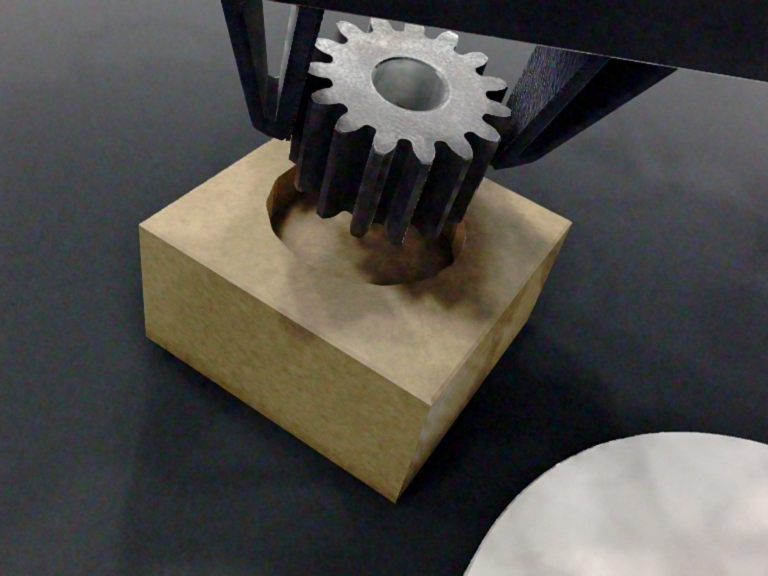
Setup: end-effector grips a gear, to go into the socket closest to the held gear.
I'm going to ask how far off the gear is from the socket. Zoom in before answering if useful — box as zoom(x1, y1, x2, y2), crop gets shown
zoom(210, 0, 650, 440)
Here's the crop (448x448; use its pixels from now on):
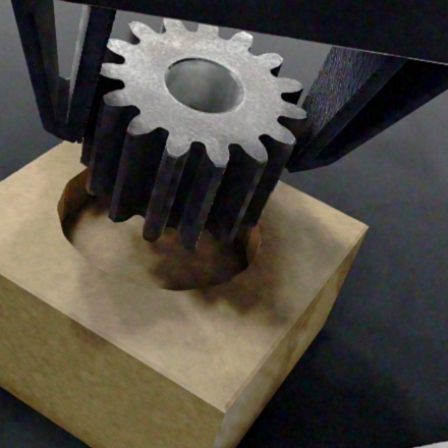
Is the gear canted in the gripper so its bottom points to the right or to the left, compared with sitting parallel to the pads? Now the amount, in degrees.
0°
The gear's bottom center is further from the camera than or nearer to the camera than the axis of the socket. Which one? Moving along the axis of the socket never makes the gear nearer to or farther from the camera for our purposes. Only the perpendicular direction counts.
Further
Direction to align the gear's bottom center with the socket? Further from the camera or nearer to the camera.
Nearer
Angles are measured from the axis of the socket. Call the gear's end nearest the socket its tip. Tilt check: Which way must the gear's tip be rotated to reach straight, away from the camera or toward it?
The tip must be rotated 10° toward the camera.
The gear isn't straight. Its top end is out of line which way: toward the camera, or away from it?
toward
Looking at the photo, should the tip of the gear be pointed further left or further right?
It should be pointed further right.
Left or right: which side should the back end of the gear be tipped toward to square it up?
Left
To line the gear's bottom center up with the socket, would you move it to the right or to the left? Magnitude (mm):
1.3 mm left
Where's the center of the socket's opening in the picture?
(160, 217)
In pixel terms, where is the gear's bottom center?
(176, 172)
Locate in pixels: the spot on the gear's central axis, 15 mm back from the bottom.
(192, 122)
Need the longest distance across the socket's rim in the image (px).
206
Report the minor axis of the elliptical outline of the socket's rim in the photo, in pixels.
130
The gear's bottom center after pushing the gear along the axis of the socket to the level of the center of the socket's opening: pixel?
(171, 195)
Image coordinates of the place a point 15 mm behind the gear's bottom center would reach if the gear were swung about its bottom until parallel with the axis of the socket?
(189, 114)
